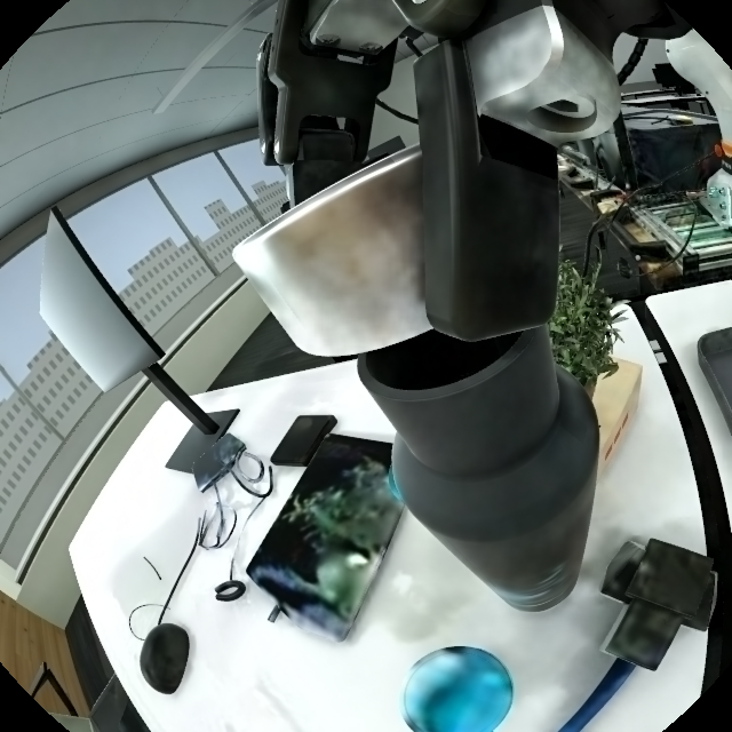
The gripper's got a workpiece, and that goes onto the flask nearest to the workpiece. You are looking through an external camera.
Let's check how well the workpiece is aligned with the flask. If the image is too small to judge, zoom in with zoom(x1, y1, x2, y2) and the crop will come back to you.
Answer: zoom(240, 50, 650, 460)
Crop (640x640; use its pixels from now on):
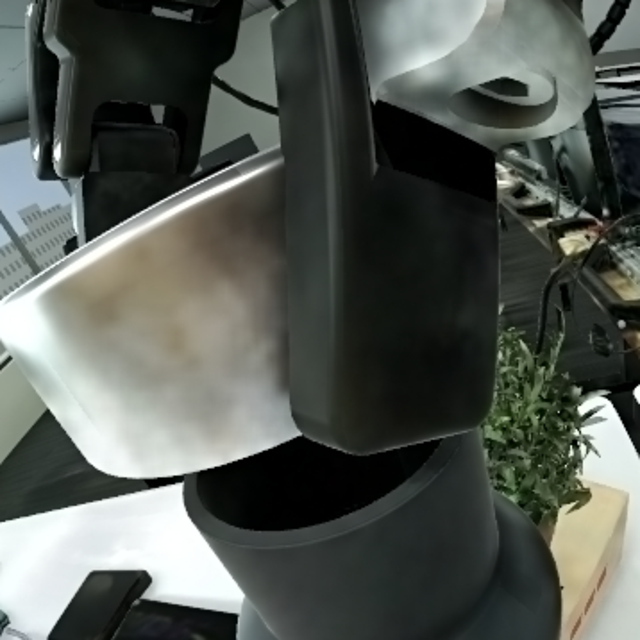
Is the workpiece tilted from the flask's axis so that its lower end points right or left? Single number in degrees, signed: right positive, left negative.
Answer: -1
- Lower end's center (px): (258, 343)
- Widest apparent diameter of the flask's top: 311 px
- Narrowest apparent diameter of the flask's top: 169 px
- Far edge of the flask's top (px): (287, 371)
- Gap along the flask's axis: 0.0167 m
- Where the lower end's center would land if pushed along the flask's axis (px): (305, 436)
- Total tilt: 1°
